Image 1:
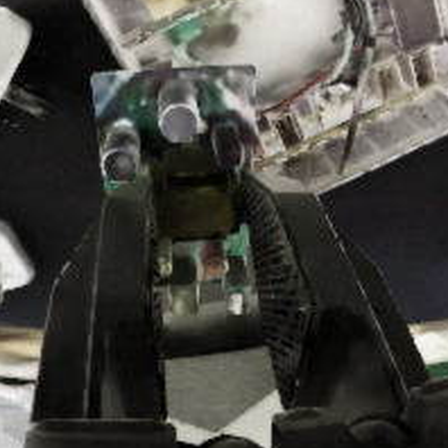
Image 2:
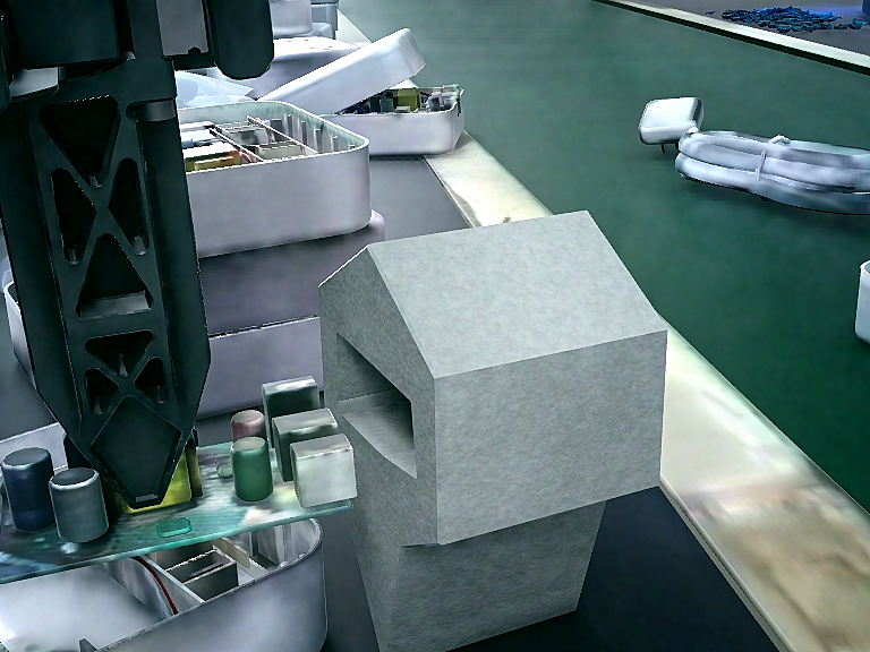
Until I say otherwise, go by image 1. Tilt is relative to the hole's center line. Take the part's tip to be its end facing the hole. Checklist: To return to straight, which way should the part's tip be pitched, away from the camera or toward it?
The tip should be pitched 2° away from the camera.
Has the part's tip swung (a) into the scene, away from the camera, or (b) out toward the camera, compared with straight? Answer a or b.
b
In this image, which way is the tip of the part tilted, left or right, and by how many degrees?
Left, 9 degrees
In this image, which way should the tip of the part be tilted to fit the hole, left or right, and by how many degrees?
Right, 9 degrees
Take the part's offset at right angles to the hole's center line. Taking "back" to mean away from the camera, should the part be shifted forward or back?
forward
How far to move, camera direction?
4.4 mm toward the camera.
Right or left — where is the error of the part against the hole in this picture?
Left
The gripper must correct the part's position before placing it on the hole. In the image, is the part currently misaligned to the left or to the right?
To the left
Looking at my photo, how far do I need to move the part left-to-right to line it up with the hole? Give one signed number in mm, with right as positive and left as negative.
+3.1 mm
